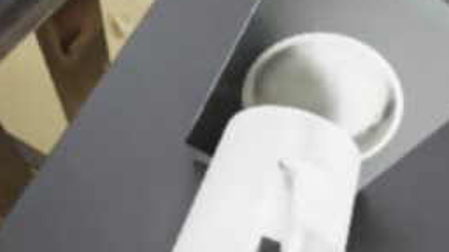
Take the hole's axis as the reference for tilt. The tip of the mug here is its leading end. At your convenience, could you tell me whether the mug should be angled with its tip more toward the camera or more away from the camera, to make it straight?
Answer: Away
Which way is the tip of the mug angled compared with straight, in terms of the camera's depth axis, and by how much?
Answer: Toward the camera, 18.2°
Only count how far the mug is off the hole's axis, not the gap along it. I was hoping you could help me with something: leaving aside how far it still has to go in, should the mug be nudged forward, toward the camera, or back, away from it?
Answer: forward
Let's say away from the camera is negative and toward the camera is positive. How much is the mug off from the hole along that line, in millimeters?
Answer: -14 mm
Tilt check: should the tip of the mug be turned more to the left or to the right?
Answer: left
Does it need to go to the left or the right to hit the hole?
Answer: right
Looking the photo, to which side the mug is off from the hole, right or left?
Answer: Left
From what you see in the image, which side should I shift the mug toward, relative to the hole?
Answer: The right
